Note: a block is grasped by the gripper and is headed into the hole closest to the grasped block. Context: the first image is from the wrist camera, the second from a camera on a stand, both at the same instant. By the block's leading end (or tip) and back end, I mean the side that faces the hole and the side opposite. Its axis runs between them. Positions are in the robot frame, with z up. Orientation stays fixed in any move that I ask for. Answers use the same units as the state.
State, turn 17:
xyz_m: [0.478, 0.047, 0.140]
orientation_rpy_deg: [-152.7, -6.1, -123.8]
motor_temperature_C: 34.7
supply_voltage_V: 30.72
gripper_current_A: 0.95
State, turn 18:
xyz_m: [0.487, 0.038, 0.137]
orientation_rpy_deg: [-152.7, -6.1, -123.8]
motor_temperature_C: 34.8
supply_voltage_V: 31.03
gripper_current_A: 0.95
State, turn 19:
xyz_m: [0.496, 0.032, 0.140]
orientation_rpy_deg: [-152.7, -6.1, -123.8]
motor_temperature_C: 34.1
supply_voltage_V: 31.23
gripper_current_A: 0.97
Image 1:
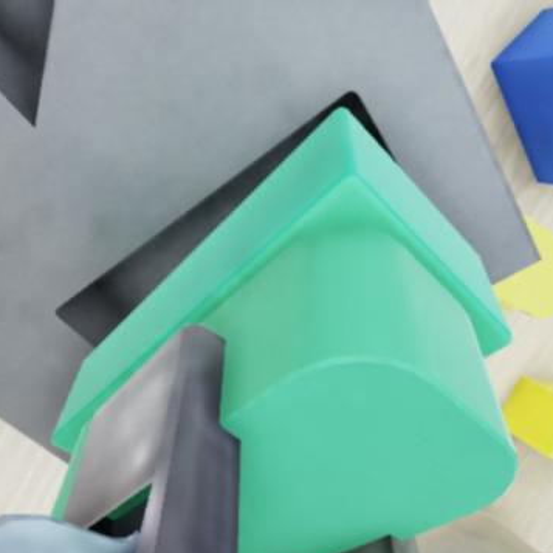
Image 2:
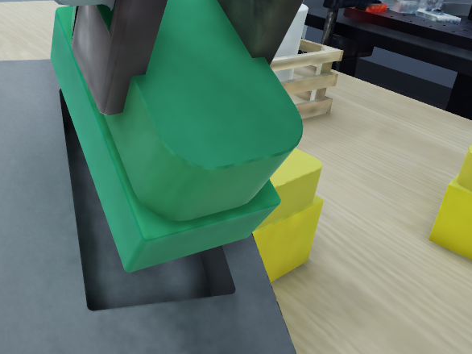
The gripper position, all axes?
[0.496, 0.032, 0.140]
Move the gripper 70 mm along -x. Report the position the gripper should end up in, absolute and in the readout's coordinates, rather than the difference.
[0.426, 0.032, 0.140]
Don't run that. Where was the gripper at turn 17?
[0.478, 0.047, 0.140]
